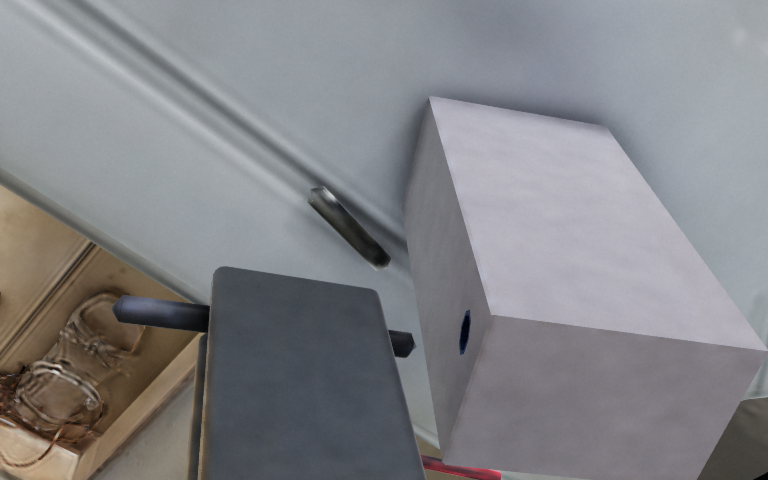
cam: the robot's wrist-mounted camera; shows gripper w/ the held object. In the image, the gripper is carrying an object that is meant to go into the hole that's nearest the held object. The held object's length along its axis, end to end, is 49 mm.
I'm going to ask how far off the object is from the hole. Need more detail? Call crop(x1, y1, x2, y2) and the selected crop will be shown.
crop(370, 290, 500, 420)
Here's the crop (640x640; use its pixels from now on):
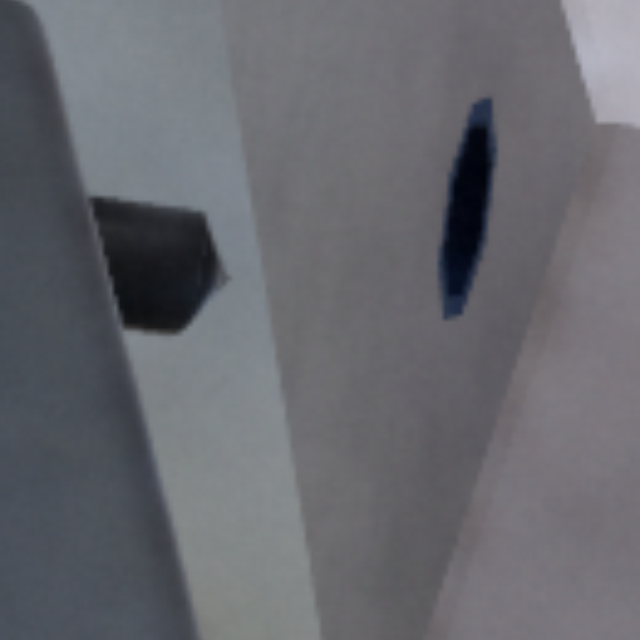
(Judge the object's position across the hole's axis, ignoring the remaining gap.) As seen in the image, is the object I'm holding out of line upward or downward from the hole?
downward
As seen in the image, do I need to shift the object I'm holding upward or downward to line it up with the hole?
upward
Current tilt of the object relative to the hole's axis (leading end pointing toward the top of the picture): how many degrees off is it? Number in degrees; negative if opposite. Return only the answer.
-0.3
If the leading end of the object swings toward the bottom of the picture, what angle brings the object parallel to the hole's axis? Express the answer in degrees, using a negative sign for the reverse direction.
-0.3
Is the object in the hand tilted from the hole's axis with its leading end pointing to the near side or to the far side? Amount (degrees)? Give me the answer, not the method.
Far side, 6.9 deg
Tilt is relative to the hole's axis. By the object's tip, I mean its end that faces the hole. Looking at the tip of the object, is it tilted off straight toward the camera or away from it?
Away
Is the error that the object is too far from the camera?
Yes
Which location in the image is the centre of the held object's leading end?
[229, 278]
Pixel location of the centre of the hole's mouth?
[467, 208]
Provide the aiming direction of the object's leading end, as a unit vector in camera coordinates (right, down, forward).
[0.95, 0.16, 0.27]
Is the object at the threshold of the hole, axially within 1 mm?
No
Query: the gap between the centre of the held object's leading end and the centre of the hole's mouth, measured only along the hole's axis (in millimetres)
5.9 mm
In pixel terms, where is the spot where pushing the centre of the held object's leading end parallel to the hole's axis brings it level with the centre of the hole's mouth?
[398, 299]
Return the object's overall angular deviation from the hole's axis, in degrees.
6.9 deg
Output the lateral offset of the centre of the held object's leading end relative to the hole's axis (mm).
8.0 mm
